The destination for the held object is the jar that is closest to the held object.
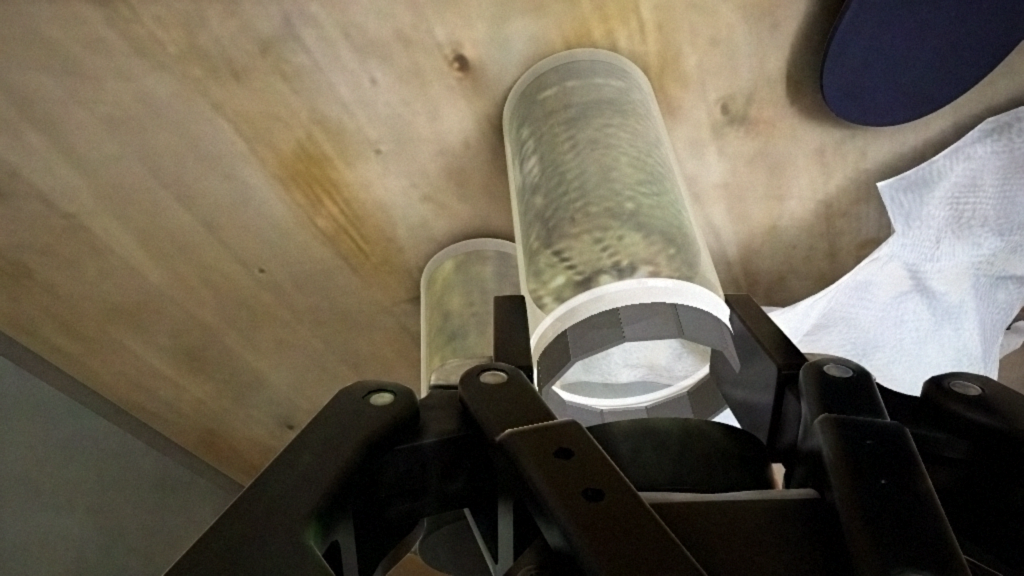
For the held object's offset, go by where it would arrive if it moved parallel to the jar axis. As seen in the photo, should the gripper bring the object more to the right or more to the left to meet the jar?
It should bring it more to the right.
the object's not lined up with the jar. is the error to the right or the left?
to the left
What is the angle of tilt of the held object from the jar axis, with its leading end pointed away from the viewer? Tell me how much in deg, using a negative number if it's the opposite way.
-5
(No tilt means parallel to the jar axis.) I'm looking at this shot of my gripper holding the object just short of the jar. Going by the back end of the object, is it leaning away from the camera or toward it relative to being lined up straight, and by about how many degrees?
Away from the camera, 5°
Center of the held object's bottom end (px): (639, 470)
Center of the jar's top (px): (641, 397)
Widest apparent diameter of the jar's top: 206 px
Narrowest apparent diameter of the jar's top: 108 px
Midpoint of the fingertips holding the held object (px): (616, 329)
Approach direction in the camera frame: [-0.09, -0.75, 0.66]
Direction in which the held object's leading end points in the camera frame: [-0.03, -0.82, 0.57]
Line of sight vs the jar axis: 59°
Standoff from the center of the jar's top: 16.5 mm
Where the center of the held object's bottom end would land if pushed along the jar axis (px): (623, 400)
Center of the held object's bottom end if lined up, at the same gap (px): (658, 467)
